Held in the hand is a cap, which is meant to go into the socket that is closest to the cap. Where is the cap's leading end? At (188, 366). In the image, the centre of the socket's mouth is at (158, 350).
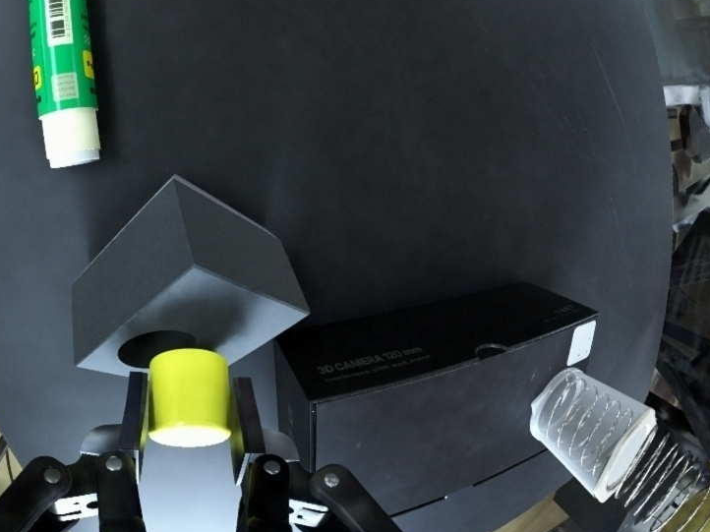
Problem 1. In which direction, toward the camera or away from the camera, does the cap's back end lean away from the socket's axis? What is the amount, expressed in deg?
toward, 1°
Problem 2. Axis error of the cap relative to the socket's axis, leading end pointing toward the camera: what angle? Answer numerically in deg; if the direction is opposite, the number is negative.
-1
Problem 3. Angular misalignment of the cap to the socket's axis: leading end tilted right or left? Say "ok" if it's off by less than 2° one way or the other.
right
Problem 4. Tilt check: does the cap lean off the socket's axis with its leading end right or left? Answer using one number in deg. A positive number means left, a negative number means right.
-10
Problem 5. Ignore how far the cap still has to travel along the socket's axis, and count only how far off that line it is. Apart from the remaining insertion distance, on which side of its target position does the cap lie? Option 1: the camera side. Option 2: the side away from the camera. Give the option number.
2
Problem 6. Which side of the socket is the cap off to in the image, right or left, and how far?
Right, 10.7 mm
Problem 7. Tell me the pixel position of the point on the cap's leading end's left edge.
(150, 366)
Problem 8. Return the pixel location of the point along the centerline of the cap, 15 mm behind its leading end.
(189, 401)
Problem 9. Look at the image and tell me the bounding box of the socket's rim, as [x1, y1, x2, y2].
[117, 330, 197, 368]
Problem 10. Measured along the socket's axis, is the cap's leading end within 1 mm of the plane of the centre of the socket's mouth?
no
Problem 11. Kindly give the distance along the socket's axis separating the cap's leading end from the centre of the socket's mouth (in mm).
7.0 mm
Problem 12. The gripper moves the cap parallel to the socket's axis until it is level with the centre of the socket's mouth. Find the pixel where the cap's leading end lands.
(185, 350)
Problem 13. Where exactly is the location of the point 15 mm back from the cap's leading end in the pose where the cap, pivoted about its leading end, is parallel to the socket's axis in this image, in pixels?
(196, 400)
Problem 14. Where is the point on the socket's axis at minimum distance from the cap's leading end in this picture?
(160, 366)
